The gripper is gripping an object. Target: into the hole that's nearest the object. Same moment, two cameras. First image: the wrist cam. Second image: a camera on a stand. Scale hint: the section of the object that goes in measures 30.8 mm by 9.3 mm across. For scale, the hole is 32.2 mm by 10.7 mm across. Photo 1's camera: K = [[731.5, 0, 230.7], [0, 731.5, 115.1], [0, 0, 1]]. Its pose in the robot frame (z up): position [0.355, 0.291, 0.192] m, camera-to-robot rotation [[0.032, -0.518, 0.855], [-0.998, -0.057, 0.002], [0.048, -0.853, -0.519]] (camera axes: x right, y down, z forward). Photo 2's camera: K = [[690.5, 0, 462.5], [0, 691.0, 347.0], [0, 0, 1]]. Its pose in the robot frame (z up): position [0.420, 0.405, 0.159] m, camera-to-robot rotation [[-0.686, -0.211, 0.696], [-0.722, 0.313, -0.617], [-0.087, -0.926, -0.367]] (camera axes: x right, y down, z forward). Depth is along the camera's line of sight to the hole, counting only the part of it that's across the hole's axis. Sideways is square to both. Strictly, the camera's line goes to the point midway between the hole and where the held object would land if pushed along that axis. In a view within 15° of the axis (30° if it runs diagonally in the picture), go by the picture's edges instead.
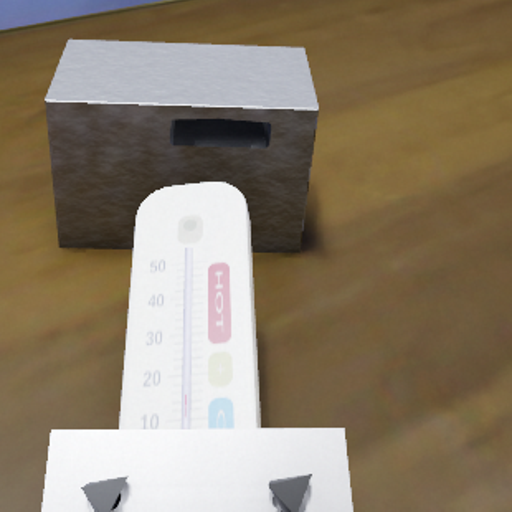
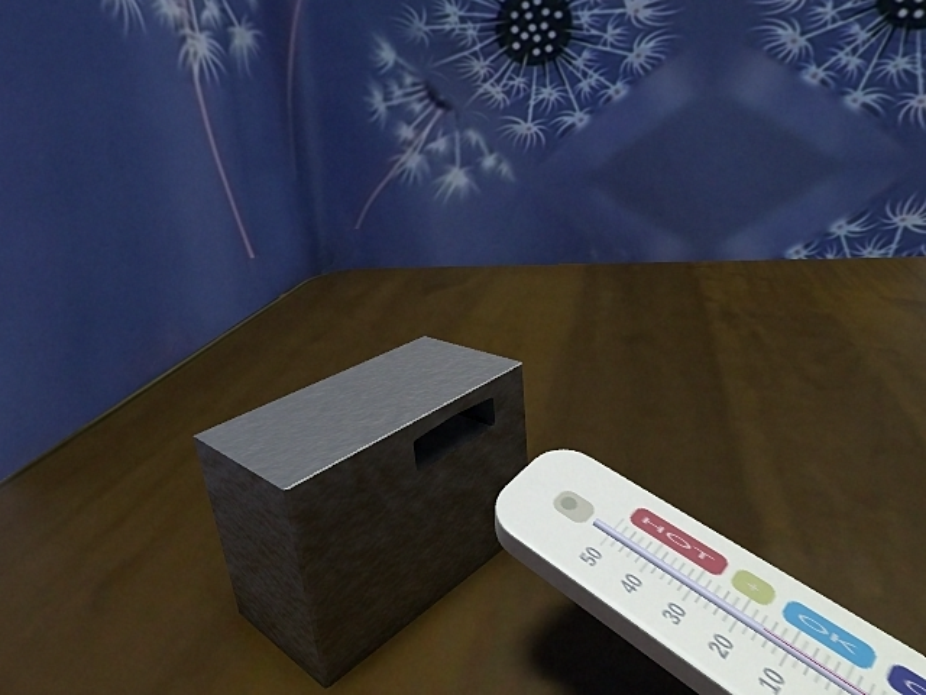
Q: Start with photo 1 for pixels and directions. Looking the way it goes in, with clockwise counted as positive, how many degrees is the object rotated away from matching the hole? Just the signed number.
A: -11
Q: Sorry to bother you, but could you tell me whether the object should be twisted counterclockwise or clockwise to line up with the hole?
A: Clockwise
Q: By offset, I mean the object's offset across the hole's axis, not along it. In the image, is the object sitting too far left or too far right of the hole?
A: Left
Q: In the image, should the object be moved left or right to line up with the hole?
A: Right
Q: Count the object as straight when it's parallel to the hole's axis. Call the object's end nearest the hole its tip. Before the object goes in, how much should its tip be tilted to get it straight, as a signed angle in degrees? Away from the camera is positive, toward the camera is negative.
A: +14°
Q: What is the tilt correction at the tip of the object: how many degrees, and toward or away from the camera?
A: 14° away from the camera
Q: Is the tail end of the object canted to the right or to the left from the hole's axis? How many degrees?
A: 1° right
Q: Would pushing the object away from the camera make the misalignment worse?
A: Yes
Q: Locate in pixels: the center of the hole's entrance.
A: (220, 132)
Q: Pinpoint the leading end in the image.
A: (193, 191)
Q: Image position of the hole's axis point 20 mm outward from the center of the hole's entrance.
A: (220, 169)
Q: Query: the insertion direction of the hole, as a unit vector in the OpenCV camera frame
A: [-0.02, -0.52, 0.85]
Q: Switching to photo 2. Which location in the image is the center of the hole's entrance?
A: (456, 431)
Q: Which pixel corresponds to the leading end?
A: (519, 482)
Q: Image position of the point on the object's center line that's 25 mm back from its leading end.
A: (604, 539)
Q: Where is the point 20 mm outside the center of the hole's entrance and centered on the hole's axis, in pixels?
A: (511, 452)
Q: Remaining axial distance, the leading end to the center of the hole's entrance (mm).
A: 28.8 mm
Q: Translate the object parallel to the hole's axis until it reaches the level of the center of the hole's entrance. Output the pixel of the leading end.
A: (437, 448)
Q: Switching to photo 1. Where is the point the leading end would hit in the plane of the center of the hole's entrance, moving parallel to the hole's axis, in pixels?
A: (195, 136)
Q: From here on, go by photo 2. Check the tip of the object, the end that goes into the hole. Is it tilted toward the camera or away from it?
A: Toward the camera
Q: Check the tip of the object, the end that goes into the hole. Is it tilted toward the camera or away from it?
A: Toward the camera
